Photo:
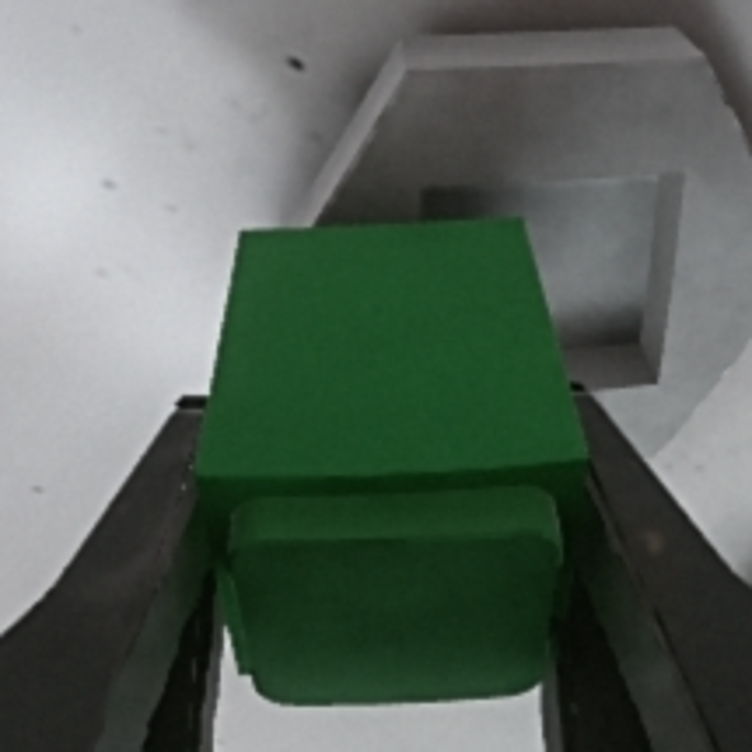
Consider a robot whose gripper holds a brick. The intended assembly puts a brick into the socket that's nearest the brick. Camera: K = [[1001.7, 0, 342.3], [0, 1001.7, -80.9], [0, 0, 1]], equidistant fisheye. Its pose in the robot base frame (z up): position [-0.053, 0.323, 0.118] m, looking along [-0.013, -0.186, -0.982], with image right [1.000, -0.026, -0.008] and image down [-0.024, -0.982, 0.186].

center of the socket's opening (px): (549, 295)
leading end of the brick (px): (386, 334)
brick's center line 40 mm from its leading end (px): (396, 604)
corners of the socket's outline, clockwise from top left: (420, 186), (685, 171), (658, 384), (418, 402)
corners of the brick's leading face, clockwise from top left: (239, 228), (523, 215), (514, 420), (264, 431)
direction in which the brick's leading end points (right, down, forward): [0.01, -0.26, 0.97]
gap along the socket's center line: 9.1 mm
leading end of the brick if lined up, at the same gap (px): (562, 334)
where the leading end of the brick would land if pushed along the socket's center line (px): (383, 294)
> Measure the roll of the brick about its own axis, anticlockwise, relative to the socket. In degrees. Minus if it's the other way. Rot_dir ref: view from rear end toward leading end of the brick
1
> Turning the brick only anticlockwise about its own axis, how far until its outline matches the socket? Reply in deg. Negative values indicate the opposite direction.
-1
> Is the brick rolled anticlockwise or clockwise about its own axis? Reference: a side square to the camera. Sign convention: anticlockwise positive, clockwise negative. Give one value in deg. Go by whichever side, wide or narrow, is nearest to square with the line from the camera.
0
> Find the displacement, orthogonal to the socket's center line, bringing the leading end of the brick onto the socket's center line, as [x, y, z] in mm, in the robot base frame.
[21.2, -1.3, 0.0]
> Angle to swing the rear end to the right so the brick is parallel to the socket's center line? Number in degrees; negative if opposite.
1
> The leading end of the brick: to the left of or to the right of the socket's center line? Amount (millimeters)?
left, 20.6 mm
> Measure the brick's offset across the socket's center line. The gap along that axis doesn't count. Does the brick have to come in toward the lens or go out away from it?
out
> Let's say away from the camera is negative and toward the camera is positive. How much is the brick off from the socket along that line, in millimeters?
+5.2 mm
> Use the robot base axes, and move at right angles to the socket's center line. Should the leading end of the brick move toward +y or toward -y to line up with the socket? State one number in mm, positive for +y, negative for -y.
-1.3
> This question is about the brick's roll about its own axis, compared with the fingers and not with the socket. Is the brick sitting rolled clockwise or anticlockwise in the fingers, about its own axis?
anticlockwise
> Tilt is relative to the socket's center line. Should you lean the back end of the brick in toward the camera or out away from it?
toward
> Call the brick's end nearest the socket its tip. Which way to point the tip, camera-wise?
Away from the camera.
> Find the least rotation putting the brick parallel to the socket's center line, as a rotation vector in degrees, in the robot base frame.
[-4, 0, 0]
